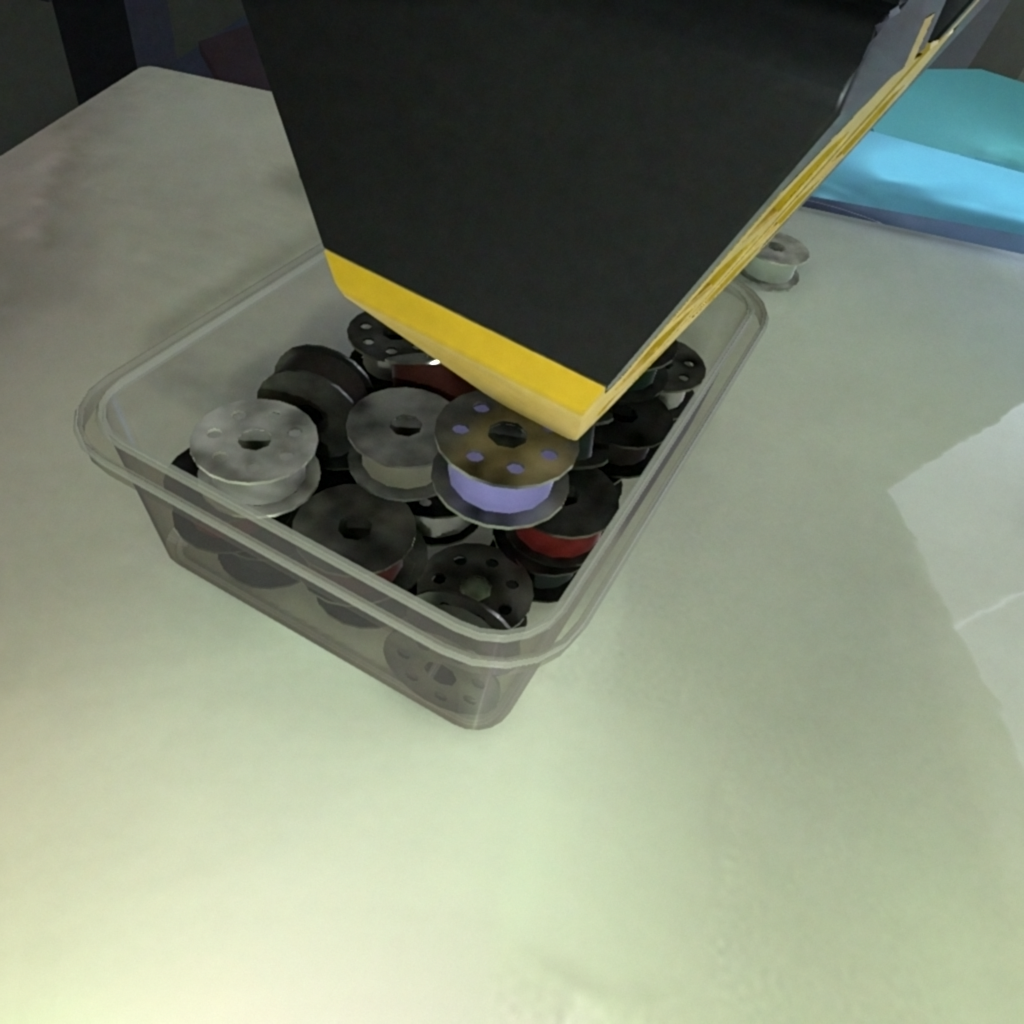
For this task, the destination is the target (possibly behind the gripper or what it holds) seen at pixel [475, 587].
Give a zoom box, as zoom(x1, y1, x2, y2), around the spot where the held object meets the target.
zoom(280, 390, 650, 760)
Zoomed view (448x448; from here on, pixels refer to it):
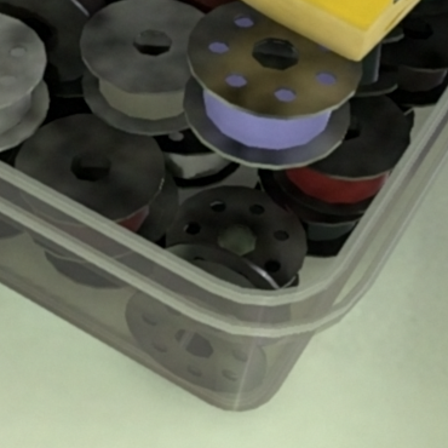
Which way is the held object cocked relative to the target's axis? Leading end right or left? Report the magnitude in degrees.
0 deg
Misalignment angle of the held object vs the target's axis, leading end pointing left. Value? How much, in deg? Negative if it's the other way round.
0
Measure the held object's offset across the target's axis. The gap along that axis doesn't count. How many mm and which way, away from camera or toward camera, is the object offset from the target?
1.0 mm toward the camera.
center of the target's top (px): [237, 239]
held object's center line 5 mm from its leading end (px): [271, 77]
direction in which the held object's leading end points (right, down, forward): [-0.13, 0.68, 0.72]
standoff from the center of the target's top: 29.2 mm
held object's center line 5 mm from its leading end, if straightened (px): [271, 77]
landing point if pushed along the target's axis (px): [244, 246]
